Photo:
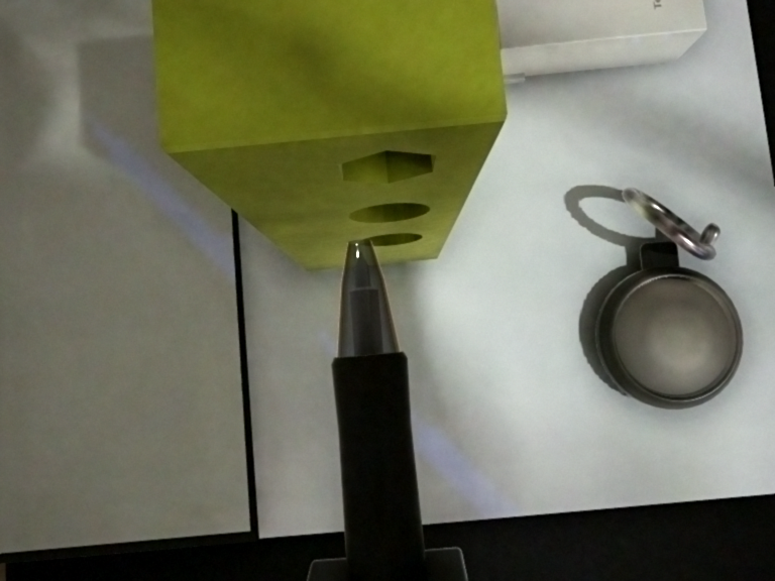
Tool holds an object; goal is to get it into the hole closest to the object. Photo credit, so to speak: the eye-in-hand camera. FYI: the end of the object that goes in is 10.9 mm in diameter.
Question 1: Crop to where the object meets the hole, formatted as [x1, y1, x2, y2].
[140, 140, 530, 530]
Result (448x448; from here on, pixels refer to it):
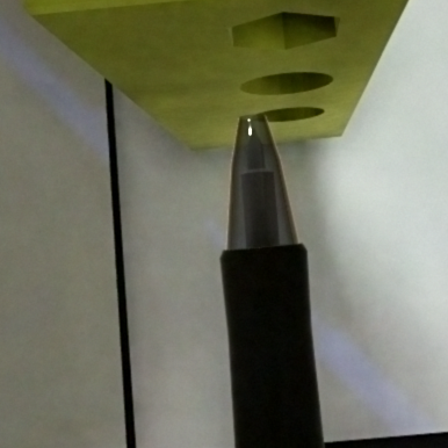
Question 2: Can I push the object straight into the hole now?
Not yet. Move the object 5 mm right and 4 mm away from the camera. Then guide it straight in.
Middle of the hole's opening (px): (286, 84)
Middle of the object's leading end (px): (252, 116)
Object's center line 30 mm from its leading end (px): (271, 349)
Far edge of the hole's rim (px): (286, 94)
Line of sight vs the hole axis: 77°
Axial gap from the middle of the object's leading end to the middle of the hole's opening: 5 mm
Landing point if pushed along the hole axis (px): (249, 81)
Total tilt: 1°
